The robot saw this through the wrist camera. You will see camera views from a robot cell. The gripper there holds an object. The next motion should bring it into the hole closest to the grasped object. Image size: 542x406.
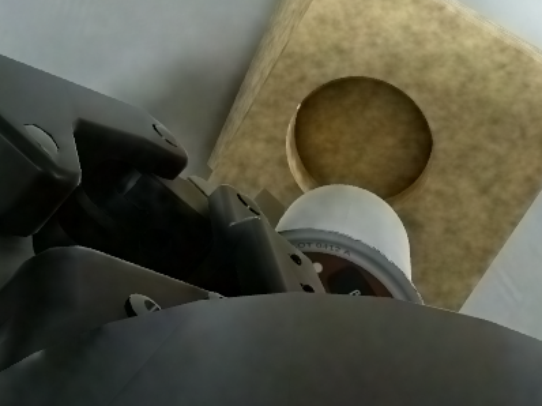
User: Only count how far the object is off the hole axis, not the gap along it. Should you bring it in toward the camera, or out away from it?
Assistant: In toward the camera
